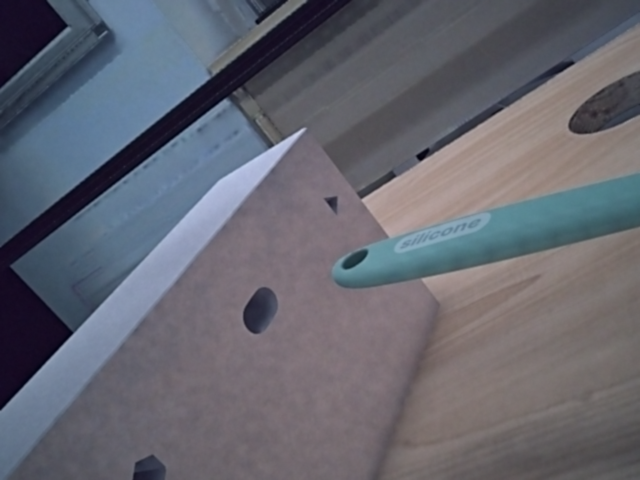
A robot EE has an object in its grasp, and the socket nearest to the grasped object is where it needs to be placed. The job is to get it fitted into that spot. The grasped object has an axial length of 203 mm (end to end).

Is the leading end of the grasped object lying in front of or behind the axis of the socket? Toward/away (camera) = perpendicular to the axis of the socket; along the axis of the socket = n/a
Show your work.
Leading end at (335, 273), socket at (260, 310)
Gap along the axis ≈ 28.5 mm
Pushed straight in, it lands at (263, 302)
Its miss has a component of 4.7 px away from the viewer
Scale that way ≈ 2.61 px/mm
Offset = 4.7 / 2.61 = 1.8 mm
Answer: Behind
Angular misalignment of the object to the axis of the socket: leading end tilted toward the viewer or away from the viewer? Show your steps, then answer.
If it were straight, the object would be seen about 51° from end-on
It's seen about 53° from end-on
Its tail end leans 53 - 51 = 2° away from the viewer, so its leading end points toward the viewer
Answer: Toward
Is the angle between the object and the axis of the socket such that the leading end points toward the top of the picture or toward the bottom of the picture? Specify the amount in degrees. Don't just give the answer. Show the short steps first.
Leading end at (335, 273)
50 mm back along its center line: (523, 227)
If it were straight, that would be at (512, 205)
The difference has a component of 24.5 px toward the bottom of the picture
At about 4.9 px/mm, that's 24.5 / 4.9 = 5.0 mm
Its tail end leans asin(5.0 / 50) = 6° that way, so its leading end points toward the top of the picture
Answer: Up, 6°
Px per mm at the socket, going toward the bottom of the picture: 3.6
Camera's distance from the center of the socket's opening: 18.0 cm
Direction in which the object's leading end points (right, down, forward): [-0.76, 0.22, 0.61]
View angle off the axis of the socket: 43°
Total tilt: 6°
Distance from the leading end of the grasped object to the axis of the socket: 2.6 mm
